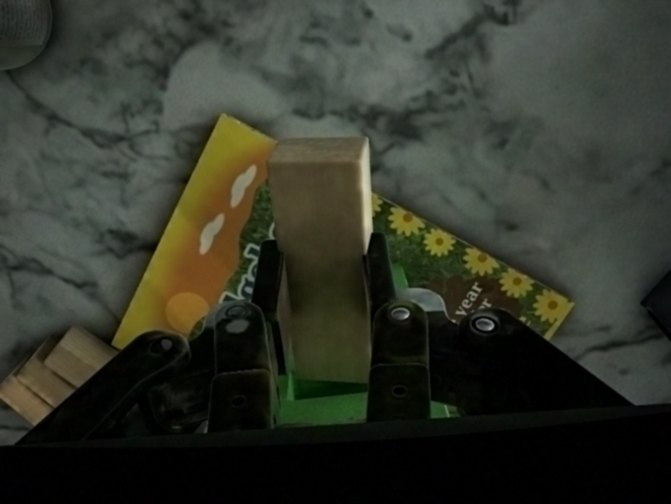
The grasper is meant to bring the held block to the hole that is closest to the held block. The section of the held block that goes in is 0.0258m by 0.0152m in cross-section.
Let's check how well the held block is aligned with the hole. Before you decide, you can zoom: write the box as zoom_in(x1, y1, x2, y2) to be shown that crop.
zoom_in(110, 124, 490, 504)
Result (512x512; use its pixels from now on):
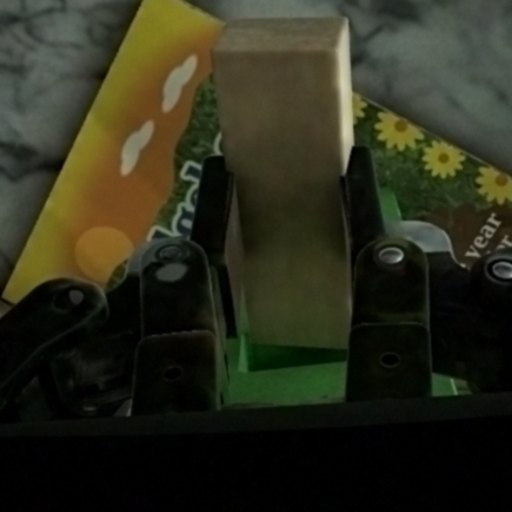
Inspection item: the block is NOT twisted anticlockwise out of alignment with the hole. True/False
True
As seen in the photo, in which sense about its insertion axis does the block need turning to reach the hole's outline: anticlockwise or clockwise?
anticlockwise
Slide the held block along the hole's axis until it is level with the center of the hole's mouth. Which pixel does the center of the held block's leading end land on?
[309, 349]
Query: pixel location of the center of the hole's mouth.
[303, 344]
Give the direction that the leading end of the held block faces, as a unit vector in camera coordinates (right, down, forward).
[0.09, 0.85, 0.52]
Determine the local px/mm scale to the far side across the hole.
2.0
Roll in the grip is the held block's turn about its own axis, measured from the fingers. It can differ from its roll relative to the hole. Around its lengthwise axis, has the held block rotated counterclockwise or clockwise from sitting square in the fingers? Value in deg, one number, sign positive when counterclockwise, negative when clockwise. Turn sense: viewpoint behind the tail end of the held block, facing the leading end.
-10.9
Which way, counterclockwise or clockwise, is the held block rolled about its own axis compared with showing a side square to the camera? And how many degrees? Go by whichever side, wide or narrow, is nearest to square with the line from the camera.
14.2° clockwise
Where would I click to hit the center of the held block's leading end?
[306, 327]
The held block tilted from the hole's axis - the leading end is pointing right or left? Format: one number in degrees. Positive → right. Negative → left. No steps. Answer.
-1.0
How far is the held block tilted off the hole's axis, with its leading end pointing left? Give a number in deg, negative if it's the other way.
1.0
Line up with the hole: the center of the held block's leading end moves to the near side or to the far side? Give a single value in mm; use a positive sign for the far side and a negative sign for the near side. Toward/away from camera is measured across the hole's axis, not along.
2.8
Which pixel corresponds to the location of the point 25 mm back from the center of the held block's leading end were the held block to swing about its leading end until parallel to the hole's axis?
[293, 230]
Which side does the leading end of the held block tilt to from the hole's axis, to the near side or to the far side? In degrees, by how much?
13.7° to the far side
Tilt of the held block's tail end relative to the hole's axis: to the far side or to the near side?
near side
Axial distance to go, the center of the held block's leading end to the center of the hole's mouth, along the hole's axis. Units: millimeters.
6.0 mm
